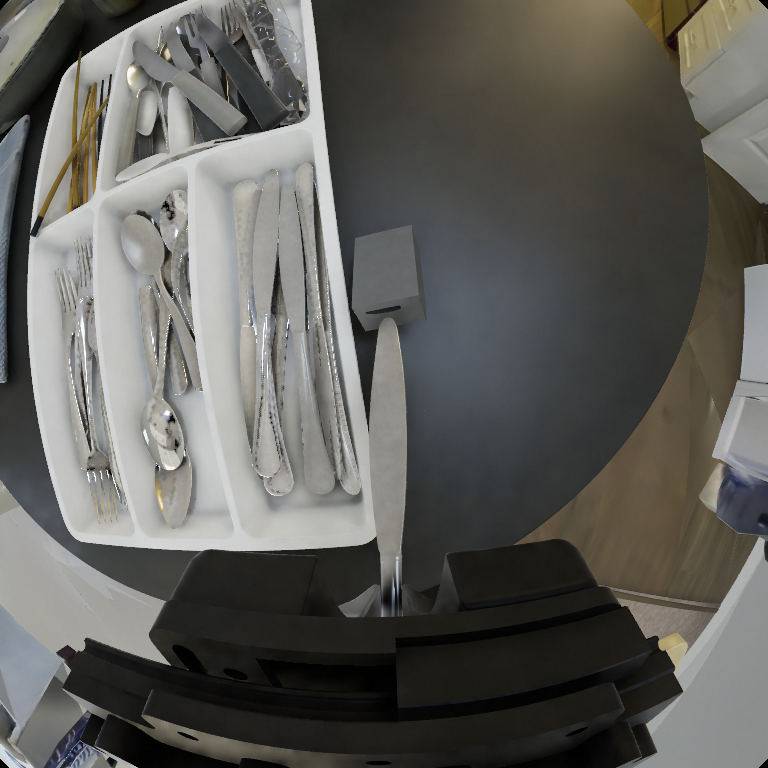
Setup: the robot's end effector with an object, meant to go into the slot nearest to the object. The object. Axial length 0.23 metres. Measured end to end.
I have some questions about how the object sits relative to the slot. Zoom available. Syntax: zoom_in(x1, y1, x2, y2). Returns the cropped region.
zoom_in(310, 280, 480, 450)
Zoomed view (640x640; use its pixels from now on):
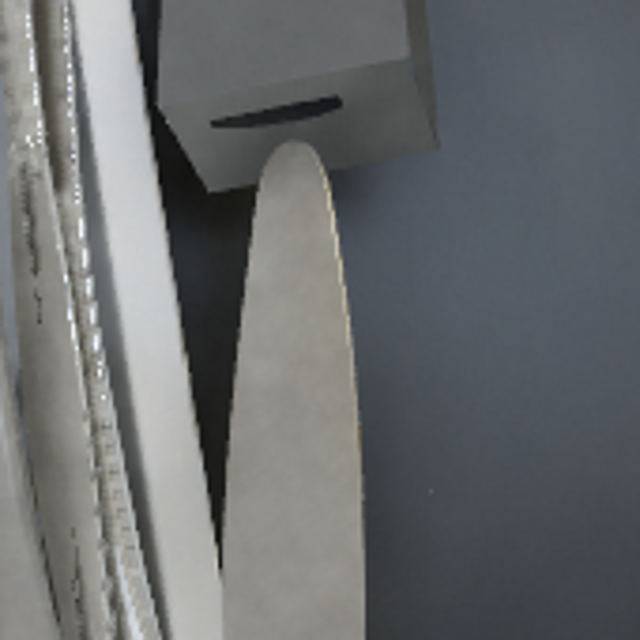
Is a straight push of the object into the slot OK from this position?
Not yet. Tilt the object's back end 9° closer to the camera, pivoting on its leading end. Move the object 2.0 mm left and 2.7 mm closer to the camera. Then guide it straight in.
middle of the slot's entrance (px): [276, 115]
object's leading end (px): [292, 141]
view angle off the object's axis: 61°
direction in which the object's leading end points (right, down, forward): [-0.01, -0.95, 0.32]
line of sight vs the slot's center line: 51°
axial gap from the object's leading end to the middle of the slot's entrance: 2.3 mm
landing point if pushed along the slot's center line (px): [291, 127]
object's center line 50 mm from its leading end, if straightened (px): [301, 481]
